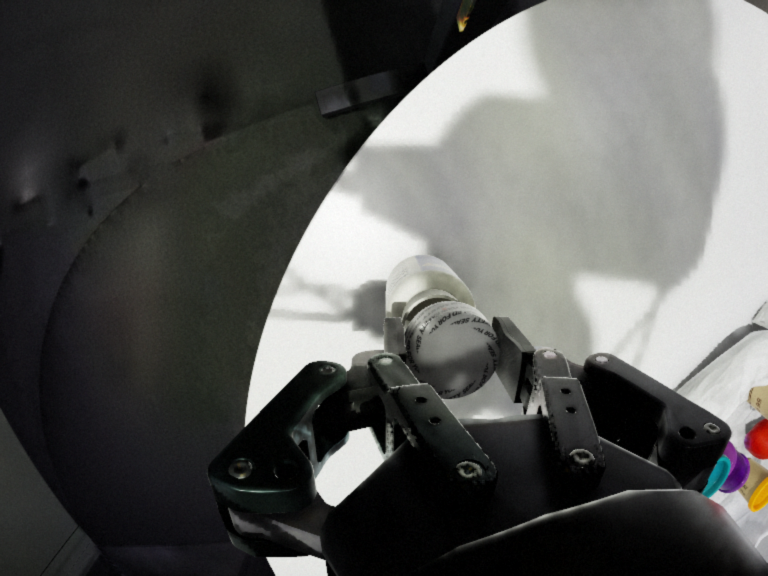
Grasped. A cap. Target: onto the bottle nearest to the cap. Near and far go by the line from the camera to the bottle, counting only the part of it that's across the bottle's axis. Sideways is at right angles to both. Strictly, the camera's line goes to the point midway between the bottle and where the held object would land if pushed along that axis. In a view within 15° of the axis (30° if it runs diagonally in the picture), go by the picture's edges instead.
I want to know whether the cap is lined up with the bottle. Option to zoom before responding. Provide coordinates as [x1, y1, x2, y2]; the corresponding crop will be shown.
[390, 250, 560, 420]
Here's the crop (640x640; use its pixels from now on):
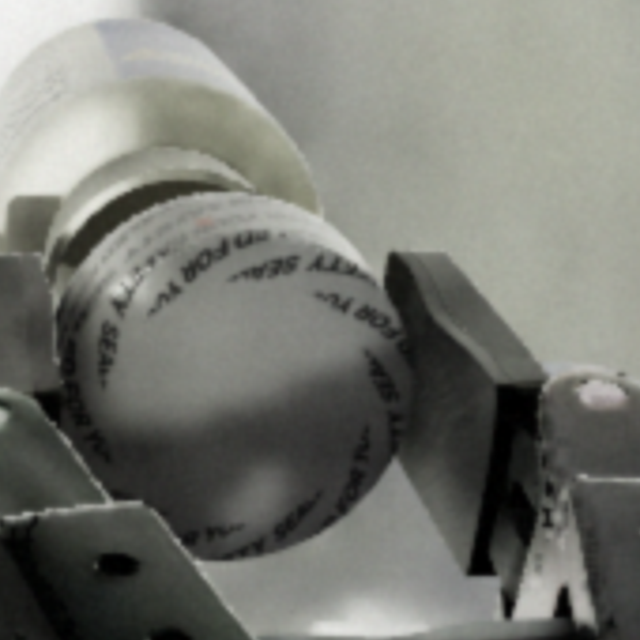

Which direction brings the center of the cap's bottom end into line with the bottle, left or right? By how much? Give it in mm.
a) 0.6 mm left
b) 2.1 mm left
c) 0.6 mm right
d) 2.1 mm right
b

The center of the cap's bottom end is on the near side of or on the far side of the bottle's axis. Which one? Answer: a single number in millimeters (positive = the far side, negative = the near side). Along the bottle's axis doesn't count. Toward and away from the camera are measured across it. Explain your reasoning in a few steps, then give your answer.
Leading end at [211, 340], bottle at [176, 301]
Gap along the axis ≈ 6.6 mm
Pushed straight on, it lands at [203, 322]
Its miss has a component of 29.7 px to the far side
Scale that way ≈ 7.7 px/mm
Offset = 29.7 / 7.7 = 3.9 mm
=> +3.9

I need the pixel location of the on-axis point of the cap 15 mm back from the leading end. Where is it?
[234, 397]

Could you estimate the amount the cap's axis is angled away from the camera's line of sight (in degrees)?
26°

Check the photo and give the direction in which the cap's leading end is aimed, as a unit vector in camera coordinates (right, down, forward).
[-0.02, -0.29, 0.96]

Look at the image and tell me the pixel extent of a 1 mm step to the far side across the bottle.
7.8

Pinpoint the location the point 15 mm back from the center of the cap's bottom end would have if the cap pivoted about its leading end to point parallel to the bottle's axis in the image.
[231, 389]

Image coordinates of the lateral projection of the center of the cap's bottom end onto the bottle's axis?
[183, 319]
